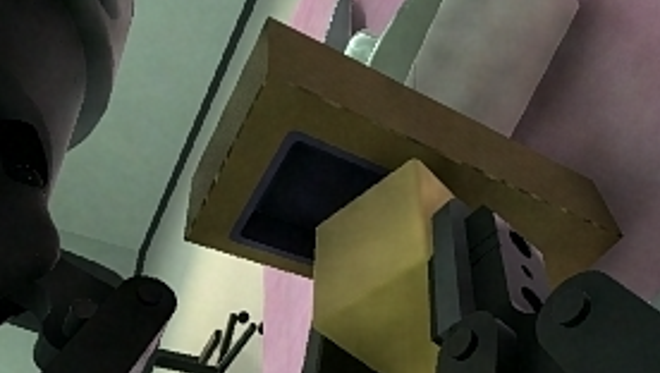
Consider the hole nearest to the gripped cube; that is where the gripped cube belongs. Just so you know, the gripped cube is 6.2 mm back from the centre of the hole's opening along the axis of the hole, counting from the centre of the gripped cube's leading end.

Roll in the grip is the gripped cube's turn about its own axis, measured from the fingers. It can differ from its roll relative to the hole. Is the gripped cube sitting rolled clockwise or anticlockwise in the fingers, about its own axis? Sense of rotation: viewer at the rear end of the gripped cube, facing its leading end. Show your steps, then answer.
Across its leading end, its midline runs from [359, 262] to [457, 196]
Square in the fingers, that would run from [364, 266] to [452, 192]
So it's rolled about 7° clockwise
Answer: clockwise
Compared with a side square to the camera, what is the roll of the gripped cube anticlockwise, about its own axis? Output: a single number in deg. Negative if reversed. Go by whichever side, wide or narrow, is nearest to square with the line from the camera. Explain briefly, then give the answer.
Across its leading end, its midline runs from [359, 262] to [457, 196]
Square to the camera, that would run from [342, 236] to [470, 226]
So it's rolled about 36° anticlockwise
Answer: 36
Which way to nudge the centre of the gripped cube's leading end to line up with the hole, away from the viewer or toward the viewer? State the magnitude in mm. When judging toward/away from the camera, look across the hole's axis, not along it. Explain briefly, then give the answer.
Leading end at [406, 231], hole at [328, 213]
Gap along the axis ≈ 6.2 mm
Pushed straight in, it lands at [402, 214]
Its miss has a component of 11.8 px away from the viewer
Scale that way ≈ 3.02 px/mm
Offset = 11.8 / 3.02 = 3.9 mm
Answer: toward, 3.9 mm
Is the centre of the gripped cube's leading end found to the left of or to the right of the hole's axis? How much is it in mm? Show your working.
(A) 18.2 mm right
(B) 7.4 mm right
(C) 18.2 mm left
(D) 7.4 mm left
Leading end at [406, 231], hole at [328, 213]
Gap along the axis ≈ 6.2 mm
Pushed straight in, it lands at [402, 214]
Its miss has a component of 73.3 px to the right
Scale that way ≈ 4.02 px/mm
Offset = 73.3 / 4.02 = 18.2 mm
Answer: A
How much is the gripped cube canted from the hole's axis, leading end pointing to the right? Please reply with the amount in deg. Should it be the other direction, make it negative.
5
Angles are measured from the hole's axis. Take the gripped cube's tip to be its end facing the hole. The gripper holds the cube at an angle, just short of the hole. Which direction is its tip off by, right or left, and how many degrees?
Right, 5 degrees
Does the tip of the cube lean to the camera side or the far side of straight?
It leans to the far side, by 4°.
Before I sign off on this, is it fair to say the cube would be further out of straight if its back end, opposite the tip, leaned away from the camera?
No
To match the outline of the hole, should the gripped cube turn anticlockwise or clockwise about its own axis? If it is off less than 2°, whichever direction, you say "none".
anticlockwise
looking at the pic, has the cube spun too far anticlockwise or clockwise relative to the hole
clockwise
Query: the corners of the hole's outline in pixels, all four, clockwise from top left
[294, 138], [420, 190], [355, 274], [238, 236]
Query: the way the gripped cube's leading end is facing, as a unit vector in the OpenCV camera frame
[-0.05, -0.69, 0.72]
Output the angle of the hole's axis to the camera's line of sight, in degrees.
41°
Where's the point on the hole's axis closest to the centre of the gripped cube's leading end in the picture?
[330, 230]
